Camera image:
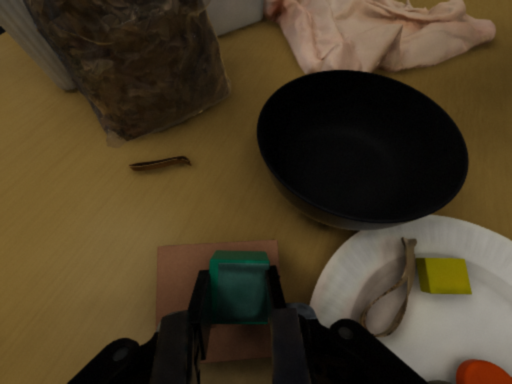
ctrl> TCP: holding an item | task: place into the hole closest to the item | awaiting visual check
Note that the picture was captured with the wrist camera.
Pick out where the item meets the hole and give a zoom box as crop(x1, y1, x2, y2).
crop(160, 184, 360, 384)
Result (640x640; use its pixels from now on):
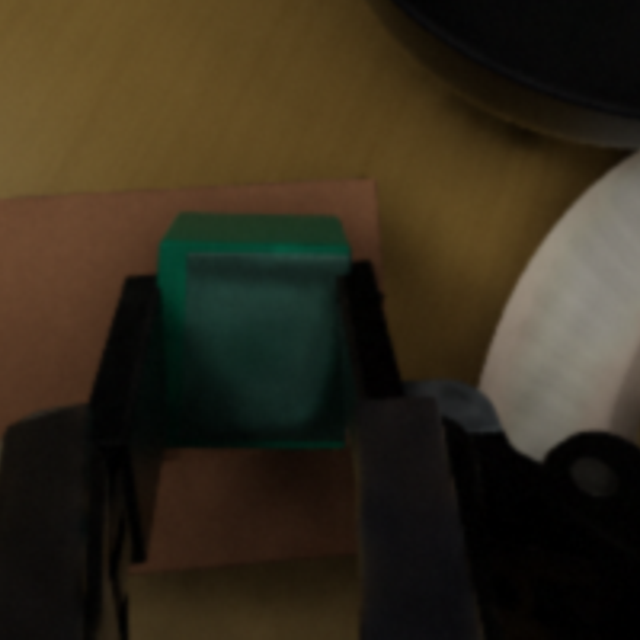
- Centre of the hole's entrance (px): (243, 358)
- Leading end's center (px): (255, 299)
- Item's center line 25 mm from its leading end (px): (252, 346)
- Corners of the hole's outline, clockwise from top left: (154, 271), (324, 260), (335, 447), (157, 462)
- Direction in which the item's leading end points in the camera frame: [-0.04, 0.04, 1.00]
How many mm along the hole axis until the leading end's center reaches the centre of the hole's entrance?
Hard to tell from nearly end-on: about 0 to 12 mm. A side view would help.
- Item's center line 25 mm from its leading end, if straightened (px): (255, 323)
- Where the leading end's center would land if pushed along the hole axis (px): (256, 291)
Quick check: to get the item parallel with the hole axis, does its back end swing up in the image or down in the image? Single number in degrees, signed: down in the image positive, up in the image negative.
-9
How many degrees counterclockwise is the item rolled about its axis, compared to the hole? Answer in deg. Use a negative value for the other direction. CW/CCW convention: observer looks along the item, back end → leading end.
-5
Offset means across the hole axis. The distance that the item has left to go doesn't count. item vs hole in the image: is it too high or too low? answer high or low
high
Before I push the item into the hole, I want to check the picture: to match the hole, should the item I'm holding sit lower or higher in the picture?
lower
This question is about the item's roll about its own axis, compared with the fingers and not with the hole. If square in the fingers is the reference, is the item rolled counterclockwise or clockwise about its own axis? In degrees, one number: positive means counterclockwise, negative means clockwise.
-6
